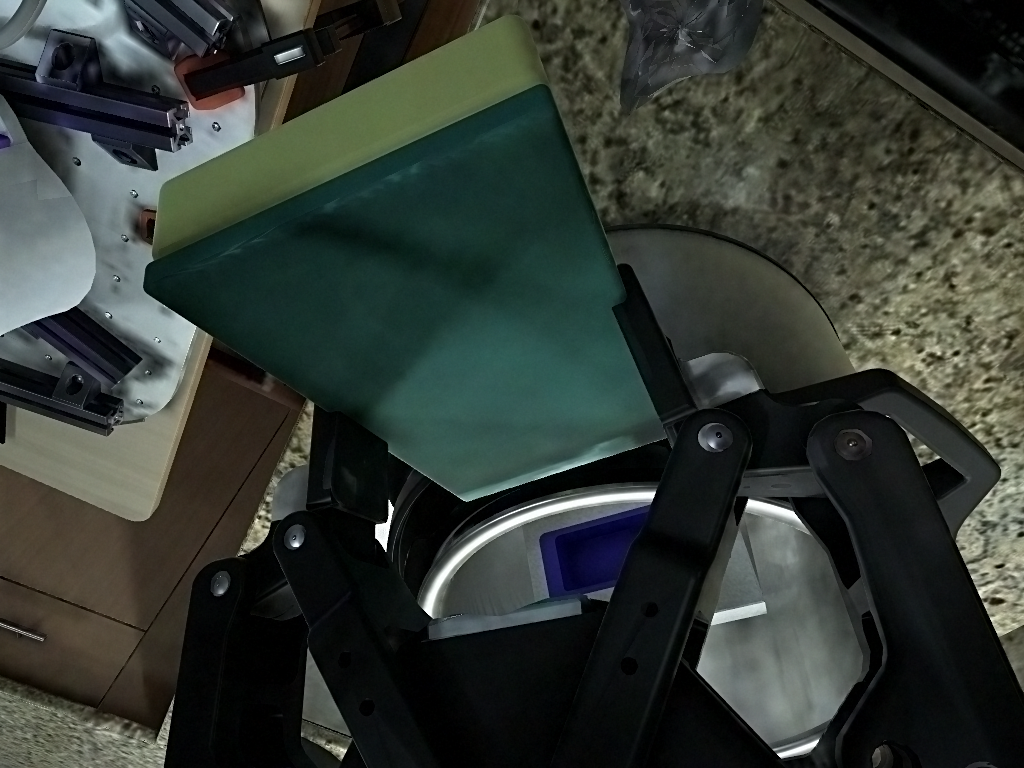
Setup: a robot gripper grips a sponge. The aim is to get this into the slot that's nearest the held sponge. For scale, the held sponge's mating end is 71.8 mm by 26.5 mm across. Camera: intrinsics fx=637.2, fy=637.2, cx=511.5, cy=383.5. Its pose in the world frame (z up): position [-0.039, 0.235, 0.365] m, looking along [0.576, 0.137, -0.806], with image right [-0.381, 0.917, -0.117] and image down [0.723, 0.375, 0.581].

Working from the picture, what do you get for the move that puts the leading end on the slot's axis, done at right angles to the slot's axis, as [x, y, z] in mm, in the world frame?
[6.6, -1.0, 7.7]
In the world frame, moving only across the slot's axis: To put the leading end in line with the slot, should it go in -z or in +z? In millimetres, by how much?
+z, 7.7 mm
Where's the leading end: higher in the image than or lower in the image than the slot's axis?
higher
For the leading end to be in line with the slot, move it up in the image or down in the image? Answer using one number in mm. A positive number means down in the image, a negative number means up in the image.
9.1
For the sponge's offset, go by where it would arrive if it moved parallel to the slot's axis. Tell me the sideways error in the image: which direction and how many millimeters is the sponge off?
Right, 4.7 mm
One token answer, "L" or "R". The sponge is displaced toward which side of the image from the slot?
R
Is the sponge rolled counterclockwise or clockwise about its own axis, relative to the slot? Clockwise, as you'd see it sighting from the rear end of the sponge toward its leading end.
counterclockwise
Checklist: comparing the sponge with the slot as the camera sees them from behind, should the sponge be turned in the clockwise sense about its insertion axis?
Yes
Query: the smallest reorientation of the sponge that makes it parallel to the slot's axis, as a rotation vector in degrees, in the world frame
[0, 0, 1]
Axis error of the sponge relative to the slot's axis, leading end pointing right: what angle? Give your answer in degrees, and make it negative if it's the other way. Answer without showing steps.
-1
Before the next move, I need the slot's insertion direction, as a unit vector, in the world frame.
[0.65, 0.60, -0.48]
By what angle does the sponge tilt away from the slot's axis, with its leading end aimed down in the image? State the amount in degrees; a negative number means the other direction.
0
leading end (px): [558, 434]
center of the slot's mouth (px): [629, 545]
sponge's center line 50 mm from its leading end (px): [504, 366]
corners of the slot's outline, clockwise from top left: [553, 536], [694, 499], [712, 555], [564, 591]
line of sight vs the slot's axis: 16 deg
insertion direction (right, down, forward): [0.36, 0.41, 0.84]
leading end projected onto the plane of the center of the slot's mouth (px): [636, 526]
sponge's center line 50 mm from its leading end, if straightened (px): [502, 366]
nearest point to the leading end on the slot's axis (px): [545, 462]
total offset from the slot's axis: 10.2 mm
